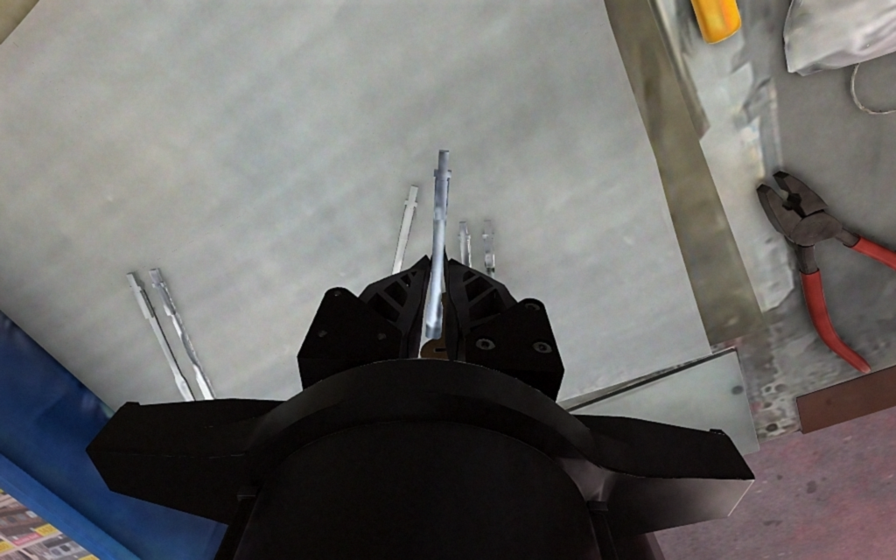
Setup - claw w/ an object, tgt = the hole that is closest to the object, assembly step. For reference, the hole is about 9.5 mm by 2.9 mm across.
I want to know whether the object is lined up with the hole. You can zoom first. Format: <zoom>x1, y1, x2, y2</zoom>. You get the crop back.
<zoom>380, 280, 480, 380</zoom>
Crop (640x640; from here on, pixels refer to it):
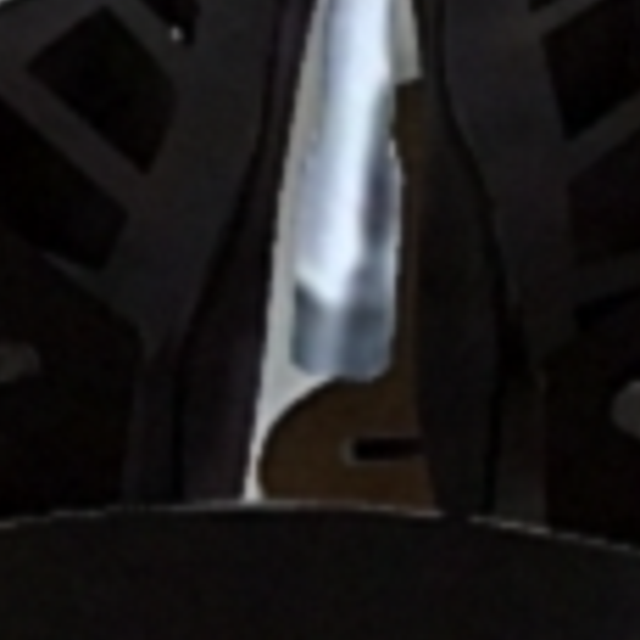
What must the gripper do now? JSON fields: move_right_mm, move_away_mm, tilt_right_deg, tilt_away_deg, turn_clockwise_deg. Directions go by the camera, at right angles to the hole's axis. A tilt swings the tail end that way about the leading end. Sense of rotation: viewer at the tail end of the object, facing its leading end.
{"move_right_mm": 5.1, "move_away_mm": -5.6, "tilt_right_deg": -9, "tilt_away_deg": 6, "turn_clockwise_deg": 0}
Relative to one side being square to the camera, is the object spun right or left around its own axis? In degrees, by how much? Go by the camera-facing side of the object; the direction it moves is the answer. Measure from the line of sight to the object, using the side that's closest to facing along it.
right, 1°
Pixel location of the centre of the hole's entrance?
(413, 446)
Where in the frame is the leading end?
(339, 376)
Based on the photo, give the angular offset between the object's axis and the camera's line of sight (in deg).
50°
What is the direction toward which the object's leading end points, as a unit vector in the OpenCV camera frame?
[-0.06, 0.85, 0.53]
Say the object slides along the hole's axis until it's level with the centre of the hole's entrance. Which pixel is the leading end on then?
(344, 413)
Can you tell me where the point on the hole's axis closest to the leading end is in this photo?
(409, 408)
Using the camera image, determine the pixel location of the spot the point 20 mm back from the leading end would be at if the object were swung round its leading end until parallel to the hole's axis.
(310, 153)
